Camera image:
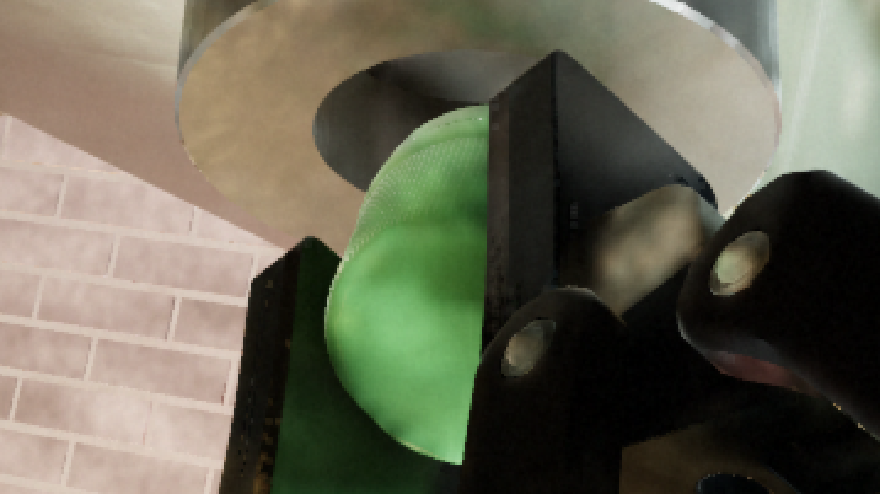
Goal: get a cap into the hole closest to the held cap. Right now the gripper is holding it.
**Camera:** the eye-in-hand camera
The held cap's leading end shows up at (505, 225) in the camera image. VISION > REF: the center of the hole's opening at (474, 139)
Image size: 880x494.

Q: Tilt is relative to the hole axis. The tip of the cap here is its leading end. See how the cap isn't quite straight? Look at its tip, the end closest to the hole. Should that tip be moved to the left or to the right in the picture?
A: Left

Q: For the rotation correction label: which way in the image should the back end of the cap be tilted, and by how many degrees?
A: Right, 8°

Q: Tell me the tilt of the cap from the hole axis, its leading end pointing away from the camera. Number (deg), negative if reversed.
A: 34

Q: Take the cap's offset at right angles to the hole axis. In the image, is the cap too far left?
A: No

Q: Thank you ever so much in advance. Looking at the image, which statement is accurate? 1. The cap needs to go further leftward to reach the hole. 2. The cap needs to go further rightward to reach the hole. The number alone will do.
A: 1
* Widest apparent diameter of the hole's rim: 326 px
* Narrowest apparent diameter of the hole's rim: 167 px
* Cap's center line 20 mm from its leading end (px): (470, 333)
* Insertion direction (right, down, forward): [0.06, -0.88, 0.47]
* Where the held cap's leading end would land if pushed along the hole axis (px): (508, 140)
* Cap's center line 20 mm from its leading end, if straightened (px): (499, 423)
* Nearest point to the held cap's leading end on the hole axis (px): (471, 223)
